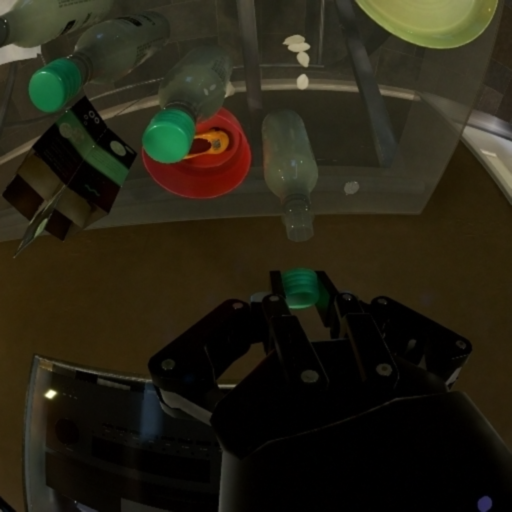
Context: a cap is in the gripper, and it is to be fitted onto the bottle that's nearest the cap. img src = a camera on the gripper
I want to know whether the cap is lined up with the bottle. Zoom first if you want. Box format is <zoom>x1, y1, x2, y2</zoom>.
<zoom>250, 200, 370, 320</zoom>
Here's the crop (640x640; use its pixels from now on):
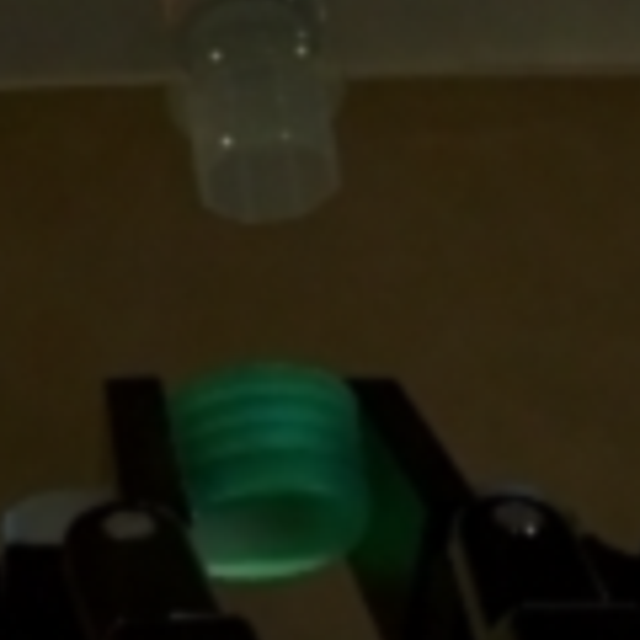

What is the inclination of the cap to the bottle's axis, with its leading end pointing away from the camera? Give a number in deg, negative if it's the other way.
+2

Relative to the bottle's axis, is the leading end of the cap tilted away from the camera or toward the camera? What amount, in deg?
Away, 2°

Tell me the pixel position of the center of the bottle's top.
[268, 179]

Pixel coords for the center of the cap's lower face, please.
[254, 415]

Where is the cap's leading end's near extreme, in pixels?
[246, 361]

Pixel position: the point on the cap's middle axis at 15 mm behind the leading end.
[266, 525]

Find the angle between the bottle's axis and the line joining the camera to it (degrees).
53°

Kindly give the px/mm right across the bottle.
7.4

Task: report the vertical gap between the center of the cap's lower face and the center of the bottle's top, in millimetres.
34 mm

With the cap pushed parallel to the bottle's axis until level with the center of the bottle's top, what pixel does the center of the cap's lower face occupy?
[230, 195]
